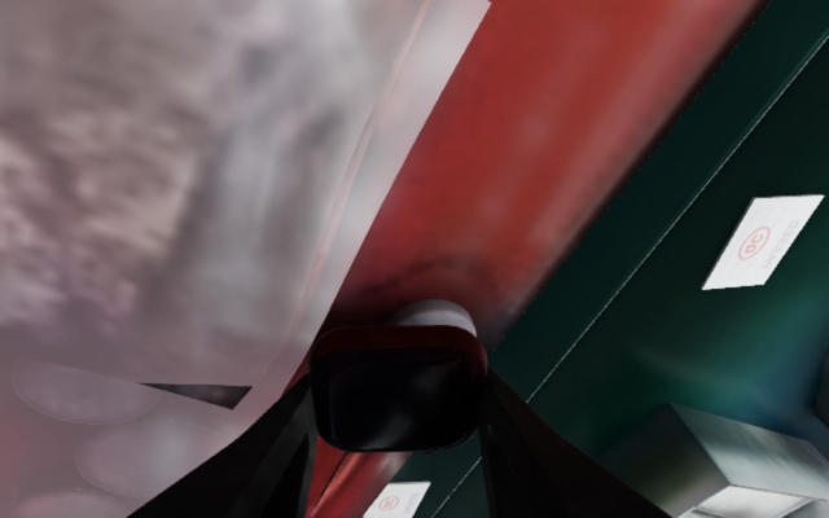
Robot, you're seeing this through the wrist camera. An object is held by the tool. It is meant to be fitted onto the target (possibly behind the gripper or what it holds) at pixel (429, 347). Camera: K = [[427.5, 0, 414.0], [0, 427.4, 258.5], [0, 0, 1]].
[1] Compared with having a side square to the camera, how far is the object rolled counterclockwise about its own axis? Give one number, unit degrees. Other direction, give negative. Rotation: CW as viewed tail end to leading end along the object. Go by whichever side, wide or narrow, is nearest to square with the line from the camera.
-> 0
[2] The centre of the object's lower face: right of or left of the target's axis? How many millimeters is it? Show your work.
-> Leading end at (398, 373), target at (429, 347)
Gap along the axis ≈ 12.2 mm
Pushed straight on, it lands at (392, 340)
Its miss has a component of 34.9 px left
Scale that way ≈ 3.36 px/mm
Offset = 34.9 / 3.36 = 10.4 mm
Final answer: 10.4 mm left
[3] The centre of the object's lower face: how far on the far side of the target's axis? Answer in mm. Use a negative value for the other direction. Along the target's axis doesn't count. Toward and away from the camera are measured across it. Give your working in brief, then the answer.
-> Leading end at (398, 373), target at (429, 347)
Gap along the axis ≈ 12.2 mm
Pushed straight on, it lands at (392, 340)
Its miss has a component of 16.1 px closer to the camera
Scale that way ≈ 2.27 px/mm
Offset = 16.1 / 2.27 = 7.1 mm
Final answer: -7.1
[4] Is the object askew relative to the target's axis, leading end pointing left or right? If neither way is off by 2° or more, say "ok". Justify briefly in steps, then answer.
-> Leading end at (398, 373)
10 mm back along its center line: (398, 403)
If it were straight, that would be at (404, 405)
The difference has a component of 5.0 px left
At about 4.01 px/mm, that's 5.0 / 4.01 = 1.2 mm
Its tail end leans asin(1.2 / 10) = 7° that way, so its leading end points right
Final answer: right
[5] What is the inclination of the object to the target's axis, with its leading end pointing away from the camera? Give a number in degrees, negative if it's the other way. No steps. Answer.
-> +6
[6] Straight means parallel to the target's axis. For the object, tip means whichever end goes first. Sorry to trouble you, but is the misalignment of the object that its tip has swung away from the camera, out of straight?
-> Yes
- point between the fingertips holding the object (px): (398, 388)
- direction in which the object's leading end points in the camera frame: [-0.04, -0.52, 0.86]
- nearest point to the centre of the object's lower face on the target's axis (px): (438, 380)
